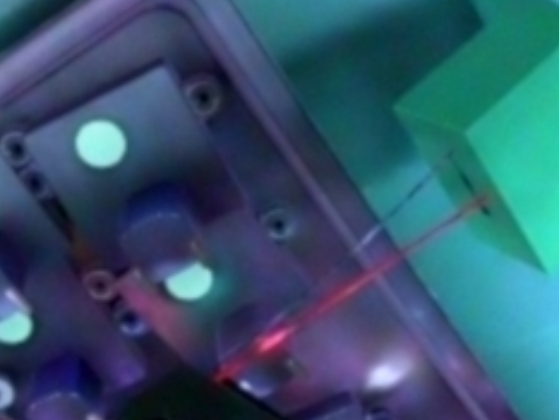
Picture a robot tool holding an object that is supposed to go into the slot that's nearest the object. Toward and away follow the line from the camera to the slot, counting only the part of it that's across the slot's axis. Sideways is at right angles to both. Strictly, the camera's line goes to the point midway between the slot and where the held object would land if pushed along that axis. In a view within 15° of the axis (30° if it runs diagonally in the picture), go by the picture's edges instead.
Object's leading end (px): (471, 174)
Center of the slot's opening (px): (469, 187)
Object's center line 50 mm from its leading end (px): (237, 355)
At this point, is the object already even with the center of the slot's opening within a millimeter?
Yes
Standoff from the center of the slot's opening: 0.7 mm
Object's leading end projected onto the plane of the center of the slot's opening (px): (474, 171)
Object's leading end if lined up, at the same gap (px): (467, 189)
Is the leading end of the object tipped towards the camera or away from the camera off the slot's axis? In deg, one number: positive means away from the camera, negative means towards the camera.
-9
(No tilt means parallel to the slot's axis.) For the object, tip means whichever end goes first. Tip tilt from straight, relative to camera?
9° toward the camera.
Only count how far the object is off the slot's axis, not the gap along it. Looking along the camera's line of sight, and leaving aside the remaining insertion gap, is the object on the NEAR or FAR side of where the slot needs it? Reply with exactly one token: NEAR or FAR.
NEAR
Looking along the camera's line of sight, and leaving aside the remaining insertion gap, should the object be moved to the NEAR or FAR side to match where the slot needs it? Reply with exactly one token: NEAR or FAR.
FAR
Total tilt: 9°
